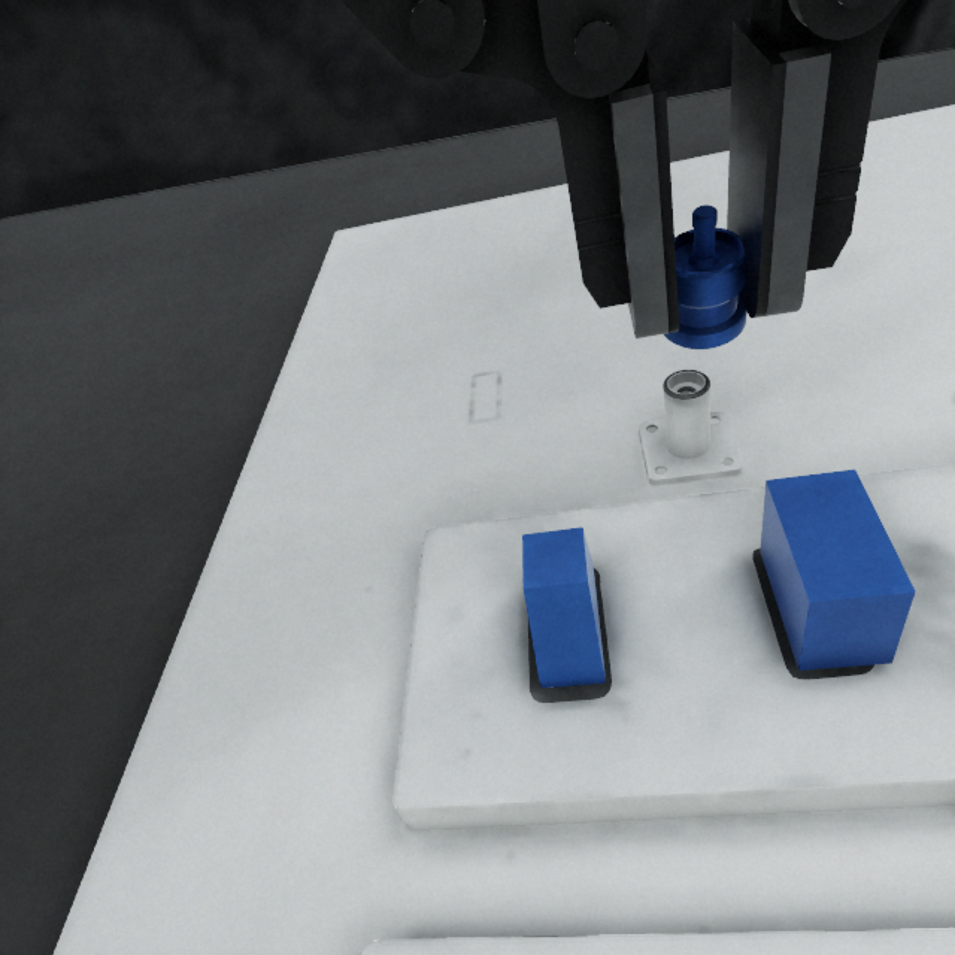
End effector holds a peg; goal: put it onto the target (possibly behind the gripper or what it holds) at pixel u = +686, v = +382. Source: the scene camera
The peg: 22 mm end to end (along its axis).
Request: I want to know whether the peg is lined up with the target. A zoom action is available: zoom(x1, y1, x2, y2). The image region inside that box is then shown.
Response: zoom(550, 170, 850, 470)
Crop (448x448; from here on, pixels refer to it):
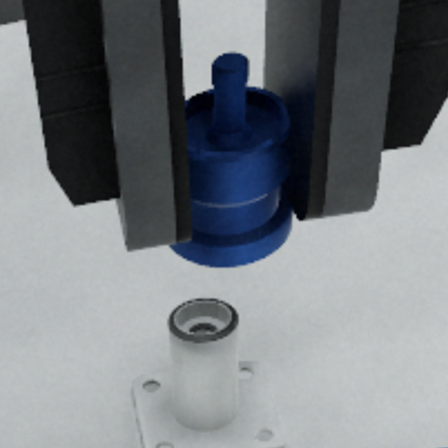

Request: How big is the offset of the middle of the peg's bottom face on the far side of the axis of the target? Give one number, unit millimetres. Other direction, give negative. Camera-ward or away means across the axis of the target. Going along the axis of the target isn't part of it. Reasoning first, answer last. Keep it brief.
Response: Lower end at [226, 228], target at [202, 317]
Gap along the axis ≈ 11.0 mm
Pushed straight on, it lands at [227, 304]
Its miss has a component of 11.7 px further from the camera
Scale that way ≈ 4.99 px/mm
Offset = 11.7 / 4.99 = 2.3 mm
=> 2.3

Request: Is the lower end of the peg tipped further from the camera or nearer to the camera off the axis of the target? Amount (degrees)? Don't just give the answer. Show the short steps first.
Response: If it were straight, the peg would be seen about 56° from end-on
It's seen about 49° from end-on
Its upper end leans 56 - 49 = 7° nearer to the camera, so its lower end points further from the camera
=> Further, 7°

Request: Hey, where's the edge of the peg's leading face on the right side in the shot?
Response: [292, 224]

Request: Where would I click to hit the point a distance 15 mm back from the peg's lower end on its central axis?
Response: [229, 119]

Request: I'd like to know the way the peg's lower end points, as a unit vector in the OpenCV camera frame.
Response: [0.22, 0.61, 0.76]
